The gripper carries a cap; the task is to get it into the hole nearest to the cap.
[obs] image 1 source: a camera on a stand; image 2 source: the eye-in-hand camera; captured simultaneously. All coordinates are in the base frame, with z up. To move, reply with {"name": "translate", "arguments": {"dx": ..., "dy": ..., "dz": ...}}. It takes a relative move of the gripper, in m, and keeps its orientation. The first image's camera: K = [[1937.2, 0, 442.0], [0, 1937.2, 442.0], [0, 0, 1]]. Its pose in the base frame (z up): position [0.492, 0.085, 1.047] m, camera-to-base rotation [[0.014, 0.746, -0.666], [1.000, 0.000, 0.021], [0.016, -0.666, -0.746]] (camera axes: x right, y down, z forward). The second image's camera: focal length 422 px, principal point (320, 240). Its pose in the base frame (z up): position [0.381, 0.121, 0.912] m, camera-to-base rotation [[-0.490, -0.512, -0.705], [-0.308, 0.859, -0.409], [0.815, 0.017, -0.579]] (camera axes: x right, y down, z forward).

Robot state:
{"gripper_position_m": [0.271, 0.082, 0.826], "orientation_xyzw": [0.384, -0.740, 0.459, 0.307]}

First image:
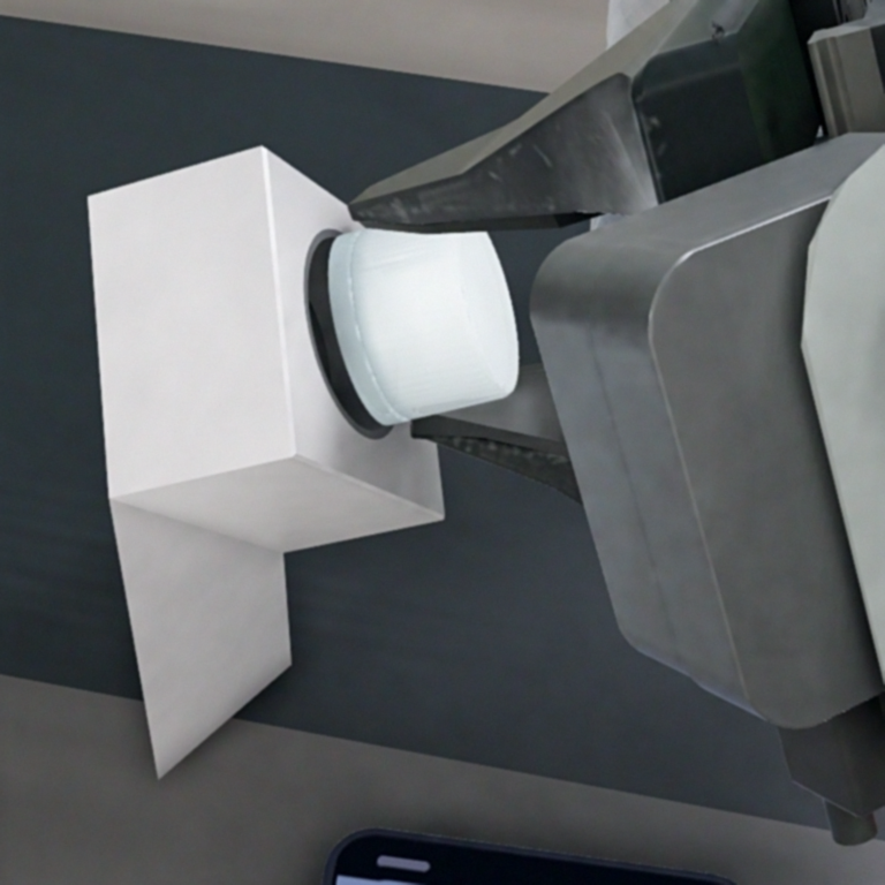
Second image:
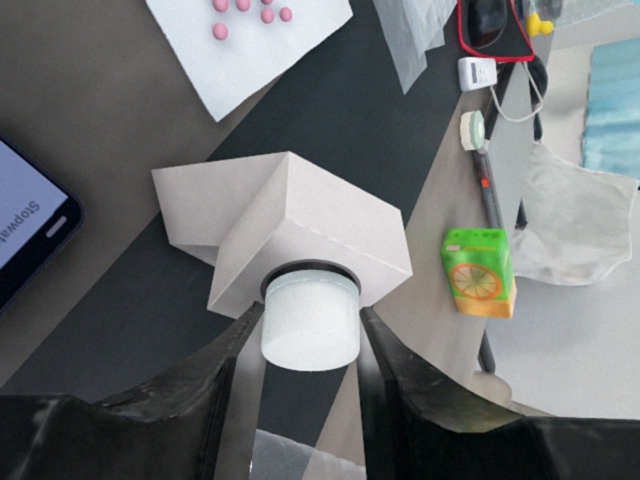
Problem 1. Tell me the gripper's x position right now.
0.271 m

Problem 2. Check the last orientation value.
[0.384, -0.740, 0.459, 0.307]
